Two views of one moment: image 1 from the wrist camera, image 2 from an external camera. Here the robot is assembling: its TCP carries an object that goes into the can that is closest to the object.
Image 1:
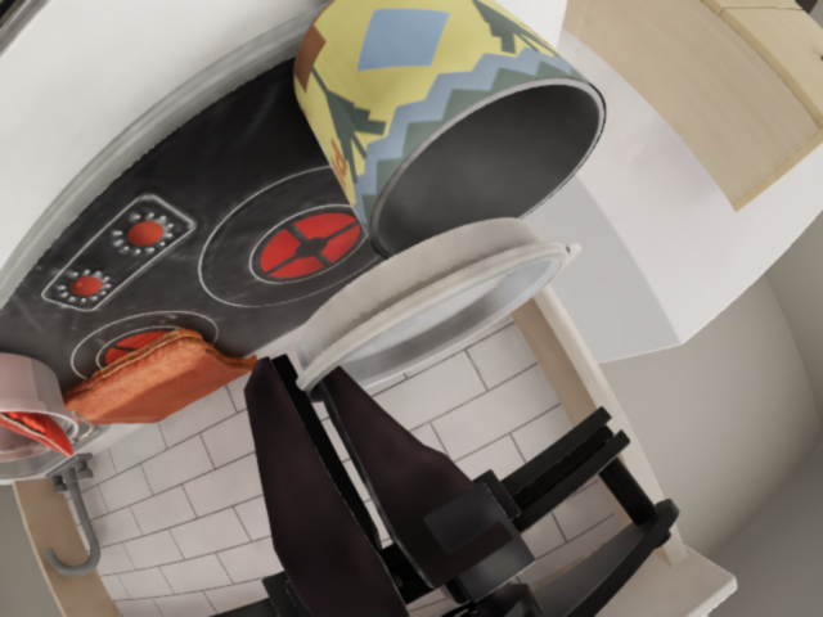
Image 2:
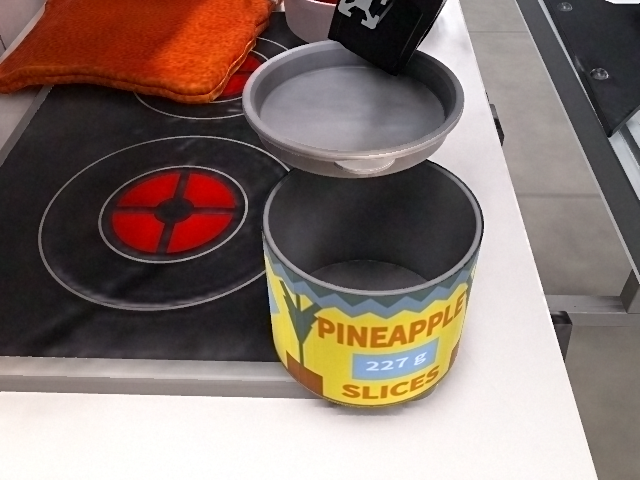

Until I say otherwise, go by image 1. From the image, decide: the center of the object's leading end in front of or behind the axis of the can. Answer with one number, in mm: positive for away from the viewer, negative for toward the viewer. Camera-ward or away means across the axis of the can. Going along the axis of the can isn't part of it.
0.1
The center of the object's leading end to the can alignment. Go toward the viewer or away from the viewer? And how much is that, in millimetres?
Toward, 0.1 mm
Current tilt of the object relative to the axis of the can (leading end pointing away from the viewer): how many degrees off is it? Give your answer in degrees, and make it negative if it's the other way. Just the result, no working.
-0.4
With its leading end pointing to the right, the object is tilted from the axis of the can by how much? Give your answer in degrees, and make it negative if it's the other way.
-0.2
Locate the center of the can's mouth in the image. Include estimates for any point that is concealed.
[497, 185]
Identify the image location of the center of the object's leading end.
[418, 298]
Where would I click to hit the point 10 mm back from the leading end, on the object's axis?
[439, 338]
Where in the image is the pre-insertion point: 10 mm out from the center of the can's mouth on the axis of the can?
[521, 220]
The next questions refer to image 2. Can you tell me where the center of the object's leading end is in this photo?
[352, 118]
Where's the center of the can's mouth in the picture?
[371, 213]
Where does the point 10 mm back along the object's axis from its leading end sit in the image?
[352, 89]
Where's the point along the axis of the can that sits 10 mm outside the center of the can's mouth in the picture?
[372, 185]
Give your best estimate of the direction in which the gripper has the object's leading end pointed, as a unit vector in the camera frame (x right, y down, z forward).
[0.02, 0.72, 0.69]
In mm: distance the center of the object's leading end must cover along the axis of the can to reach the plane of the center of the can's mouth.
13.3 mm
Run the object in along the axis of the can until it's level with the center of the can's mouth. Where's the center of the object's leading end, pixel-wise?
[351, 154]
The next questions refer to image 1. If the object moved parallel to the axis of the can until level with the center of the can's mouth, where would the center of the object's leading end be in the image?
[391, 249]
